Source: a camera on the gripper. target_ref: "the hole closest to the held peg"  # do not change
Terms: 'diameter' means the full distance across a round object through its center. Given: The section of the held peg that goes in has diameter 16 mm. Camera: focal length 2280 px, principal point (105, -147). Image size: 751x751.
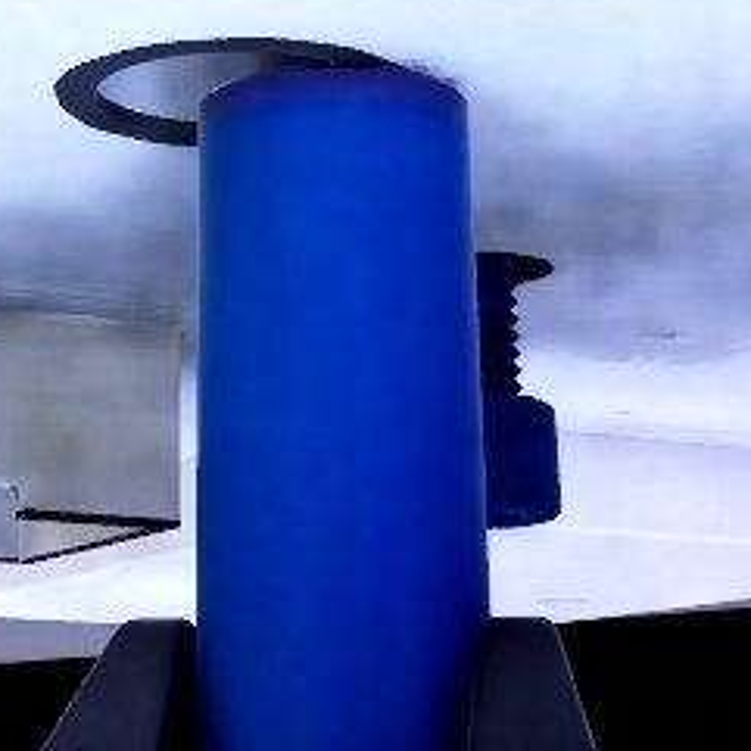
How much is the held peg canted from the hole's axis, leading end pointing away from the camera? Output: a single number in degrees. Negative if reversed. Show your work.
Leading end at (332, 102)
30 mm back along its center line: (346, 632)
If it were straight, that would be at (348, 632)
The difference has a component of 0.0 px away from the camera
At about 1.59 px/mm, that's 0.0 / 1.59 = 0.0 mm
Its back end leans asin(0.0 / 30) = 0° that way
Answer: 0
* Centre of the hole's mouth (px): (235, 97)
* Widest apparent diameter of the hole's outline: 285 px
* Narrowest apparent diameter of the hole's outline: 86 px
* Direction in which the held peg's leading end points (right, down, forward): [0.01, -0.92, 0.40]
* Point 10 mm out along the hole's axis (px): (238, 262)
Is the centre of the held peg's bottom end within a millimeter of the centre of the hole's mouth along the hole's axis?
Yes
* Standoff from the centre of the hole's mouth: 0.4 mm
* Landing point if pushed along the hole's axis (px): (332, 96)
